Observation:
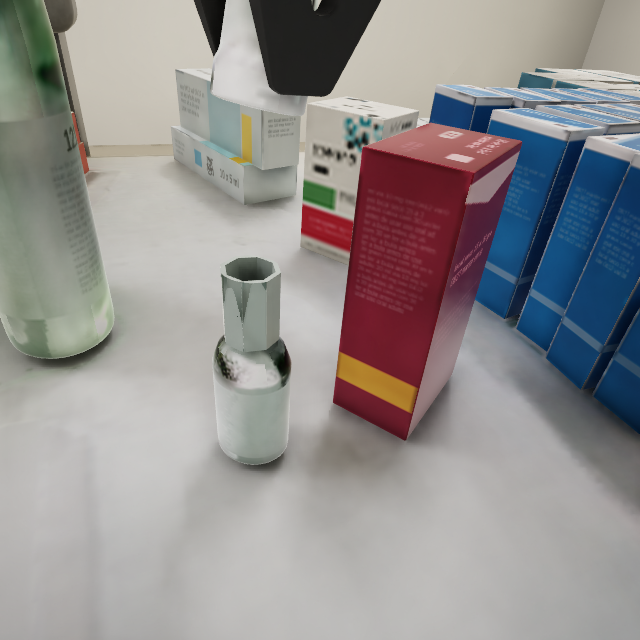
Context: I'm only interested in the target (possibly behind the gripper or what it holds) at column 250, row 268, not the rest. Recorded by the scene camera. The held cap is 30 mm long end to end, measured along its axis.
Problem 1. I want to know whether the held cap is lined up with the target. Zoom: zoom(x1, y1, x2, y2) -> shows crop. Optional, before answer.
zoom(60, 0, 390, 330)
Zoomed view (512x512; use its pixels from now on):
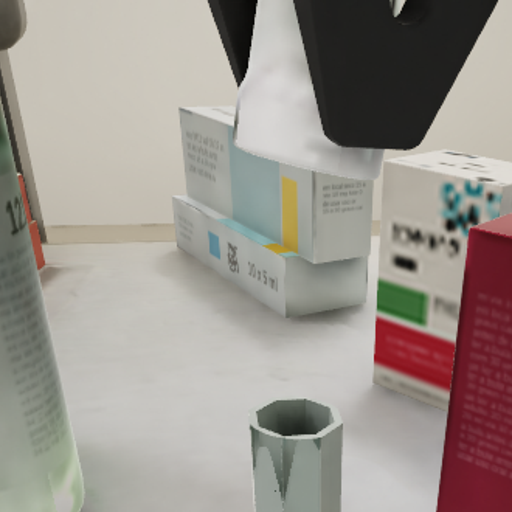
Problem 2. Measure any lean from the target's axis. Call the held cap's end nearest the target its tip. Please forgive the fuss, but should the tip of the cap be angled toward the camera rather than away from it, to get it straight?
No
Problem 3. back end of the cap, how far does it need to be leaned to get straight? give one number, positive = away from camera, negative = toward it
-5°
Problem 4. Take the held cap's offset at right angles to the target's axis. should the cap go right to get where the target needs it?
no
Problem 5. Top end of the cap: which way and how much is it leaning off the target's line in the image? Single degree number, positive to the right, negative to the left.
9°
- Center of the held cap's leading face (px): [306, 163]
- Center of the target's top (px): [295, 416]
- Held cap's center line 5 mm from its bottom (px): [311, 126]
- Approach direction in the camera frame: [-0.07, 0.82, 0.57]
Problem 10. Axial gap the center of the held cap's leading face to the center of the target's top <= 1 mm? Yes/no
No
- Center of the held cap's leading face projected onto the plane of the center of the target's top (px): [308, 413]
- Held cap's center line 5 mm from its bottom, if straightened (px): [305, 126]
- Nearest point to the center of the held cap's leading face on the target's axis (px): [290, 164]
